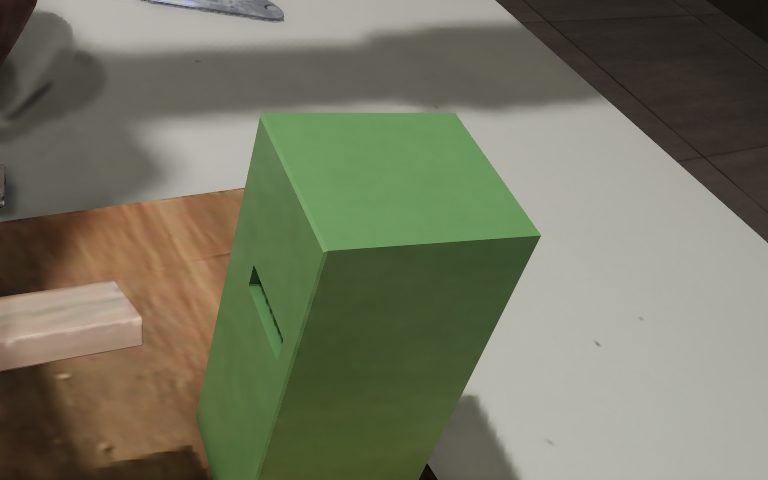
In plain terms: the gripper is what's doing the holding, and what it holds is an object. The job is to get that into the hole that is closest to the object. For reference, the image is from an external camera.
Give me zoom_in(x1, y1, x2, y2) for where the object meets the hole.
zoom_in(0, 130, 350, 480)
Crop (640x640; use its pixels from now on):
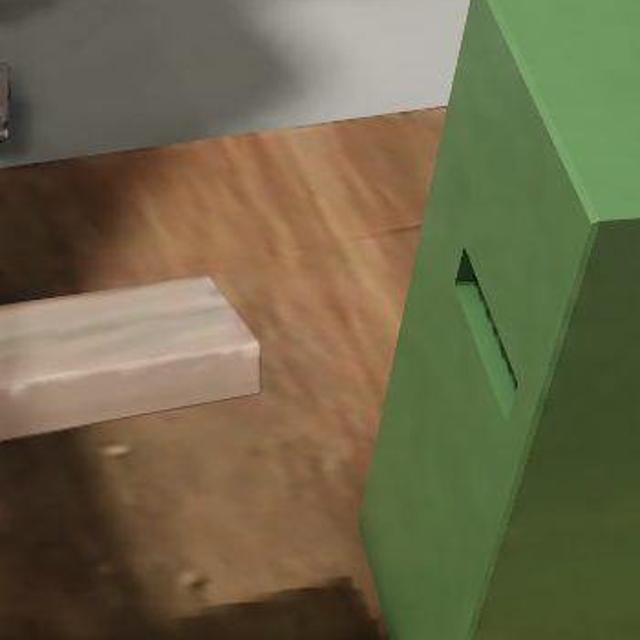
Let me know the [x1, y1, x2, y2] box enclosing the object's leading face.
[210, 273, 264, 395]
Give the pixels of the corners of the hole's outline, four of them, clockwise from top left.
(464, 245), (518, 384), (506, 424), (454, 286)
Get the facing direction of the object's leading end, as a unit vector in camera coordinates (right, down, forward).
[0.87, -0.13, 0.48]
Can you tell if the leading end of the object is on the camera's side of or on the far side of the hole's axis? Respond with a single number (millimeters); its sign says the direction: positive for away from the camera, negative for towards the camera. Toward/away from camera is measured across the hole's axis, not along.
-1.6
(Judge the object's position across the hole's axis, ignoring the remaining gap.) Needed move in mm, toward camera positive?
-1.6 mm
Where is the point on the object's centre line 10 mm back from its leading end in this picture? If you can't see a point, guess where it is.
(131, 348)
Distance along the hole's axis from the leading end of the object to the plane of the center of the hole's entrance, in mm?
26.1 mm
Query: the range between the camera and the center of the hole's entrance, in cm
17.9 cm
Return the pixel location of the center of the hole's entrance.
(484, 332)
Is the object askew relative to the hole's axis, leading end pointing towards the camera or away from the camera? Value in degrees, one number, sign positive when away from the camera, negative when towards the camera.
+2
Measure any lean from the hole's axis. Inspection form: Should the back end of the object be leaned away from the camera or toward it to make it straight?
The back end should be leaned 2° away from the camera.
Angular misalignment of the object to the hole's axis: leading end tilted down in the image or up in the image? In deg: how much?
Up, 4 degrees
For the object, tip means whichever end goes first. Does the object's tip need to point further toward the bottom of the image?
Yes
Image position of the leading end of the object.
(236, 331)
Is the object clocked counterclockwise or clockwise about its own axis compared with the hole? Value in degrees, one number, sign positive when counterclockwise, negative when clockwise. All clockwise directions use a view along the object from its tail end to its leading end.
+25
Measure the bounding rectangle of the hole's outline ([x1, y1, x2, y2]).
[454, 245, 518, 424]
